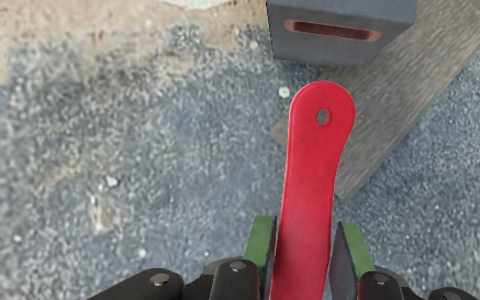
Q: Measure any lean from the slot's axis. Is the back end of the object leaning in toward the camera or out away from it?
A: away
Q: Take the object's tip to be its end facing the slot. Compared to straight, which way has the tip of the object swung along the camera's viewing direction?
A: Toward the camera
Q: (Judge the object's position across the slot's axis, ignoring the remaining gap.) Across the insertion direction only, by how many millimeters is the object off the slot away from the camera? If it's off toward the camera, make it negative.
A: -3 mm
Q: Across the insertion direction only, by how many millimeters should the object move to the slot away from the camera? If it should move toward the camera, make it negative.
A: +3 mm
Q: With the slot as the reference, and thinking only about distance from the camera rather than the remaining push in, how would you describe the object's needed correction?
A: Further from the camera
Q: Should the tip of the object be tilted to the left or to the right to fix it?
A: The tip should be tilted to the left.
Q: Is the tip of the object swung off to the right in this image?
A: Yes.
